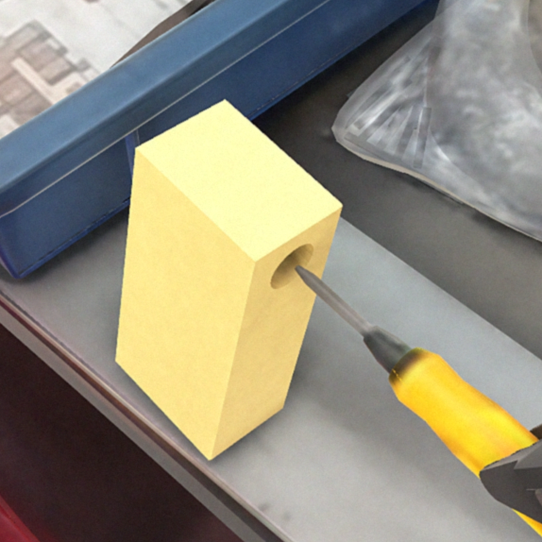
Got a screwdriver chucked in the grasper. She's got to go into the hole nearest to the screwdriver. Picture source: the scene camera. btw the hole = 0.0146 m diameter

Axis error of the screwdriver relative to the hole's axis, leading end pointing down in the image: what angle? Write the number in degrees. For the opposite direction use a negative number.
1.0
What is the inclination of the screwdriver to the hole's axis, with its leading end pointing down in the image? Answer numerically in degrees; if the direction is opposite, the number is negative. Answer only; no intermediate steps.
1.0
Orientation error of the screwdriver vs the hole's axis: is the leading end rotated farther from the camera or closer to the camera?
Farther
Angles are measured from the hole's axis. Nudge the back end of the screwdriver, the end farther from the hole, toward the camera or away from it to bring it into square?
Away from it
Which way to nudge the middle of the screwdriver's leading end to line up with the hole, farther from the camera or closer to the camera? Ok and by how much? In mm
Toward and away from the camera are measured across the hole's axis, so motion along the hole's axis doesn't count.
Farther, 1 mm
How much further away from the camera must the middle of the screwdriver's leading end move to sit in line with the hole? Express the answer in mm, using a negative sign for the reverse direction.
1
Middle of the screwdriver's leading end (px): (297, 267)
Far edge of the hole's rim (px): (299, 273)
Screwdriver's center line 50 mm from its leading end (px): (442, 398)
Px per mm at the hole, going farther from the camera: 1.5
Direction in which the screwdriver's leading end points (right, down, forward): [-0.65, -0.61, 0.45]
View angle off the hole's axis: 68.6 degrees
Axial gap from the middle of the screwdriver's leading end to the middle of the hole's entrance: 1 mm
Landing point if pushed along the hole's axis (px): (293, 263)
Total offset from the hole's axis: 1 mm
